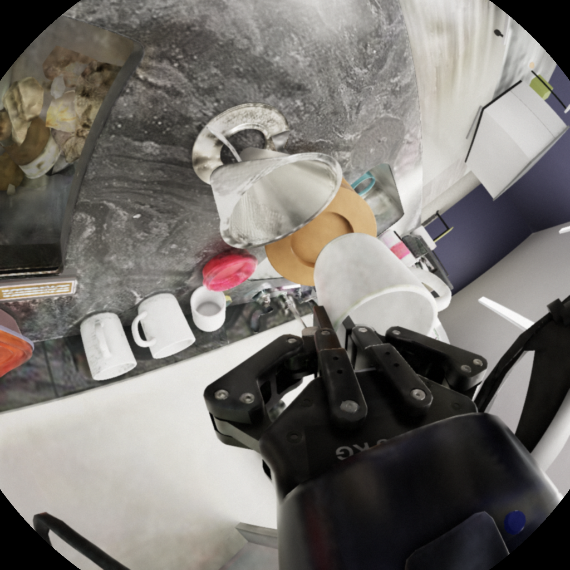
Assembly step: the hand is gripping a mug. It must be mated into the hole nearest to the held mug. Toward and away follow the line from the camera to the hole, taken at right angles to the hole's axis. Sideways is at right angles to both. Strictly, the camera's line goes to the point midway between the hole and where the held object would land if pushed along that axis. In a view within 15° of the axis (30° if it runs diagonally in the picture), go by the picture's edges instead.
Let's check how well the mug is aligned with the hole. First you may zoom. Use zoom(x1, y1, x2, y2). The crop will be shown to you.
zoom(230, 150, 460, 380)
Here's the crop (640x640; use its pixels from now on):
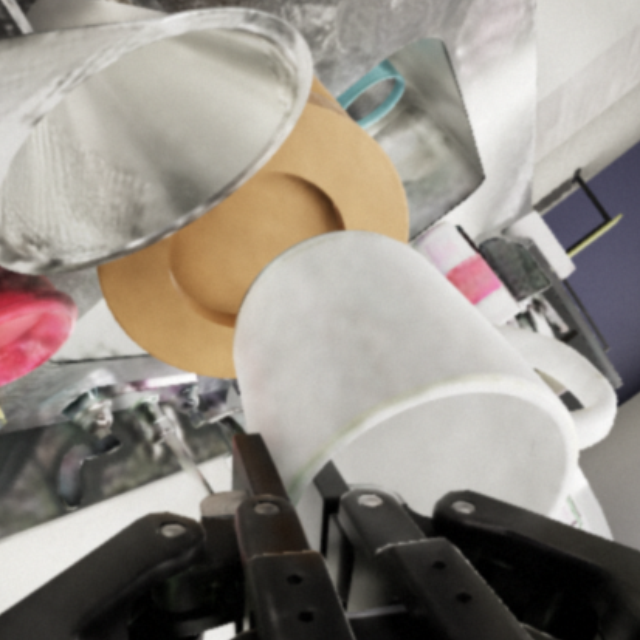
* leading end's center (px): [338, 326]
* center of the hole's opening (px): [259, 255]
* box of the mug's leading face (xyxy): [234, 229, 435, 410]
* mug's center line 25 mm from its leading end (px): [359, 367]
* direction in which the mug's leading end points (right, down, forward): [-0.04, -0.57, 0.82]
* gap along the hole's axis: 72.7 mm
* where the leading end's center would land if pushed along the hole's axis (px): [284, 227]
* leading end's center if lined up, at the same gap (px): [305, 358]

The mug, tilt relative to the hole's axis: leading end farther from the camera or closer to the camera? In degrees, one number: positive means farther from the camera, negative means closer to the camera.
6

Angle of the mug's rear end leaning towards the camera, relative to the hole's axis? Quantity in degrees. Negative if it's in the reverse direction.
6

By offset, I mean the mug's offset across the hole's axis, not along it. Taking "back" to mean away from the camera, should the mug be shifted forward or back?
back

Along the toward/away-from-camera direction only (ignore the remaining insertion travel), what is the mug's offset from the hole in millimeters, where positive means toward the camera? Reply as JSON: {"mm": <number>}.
{"mm": 7.2}
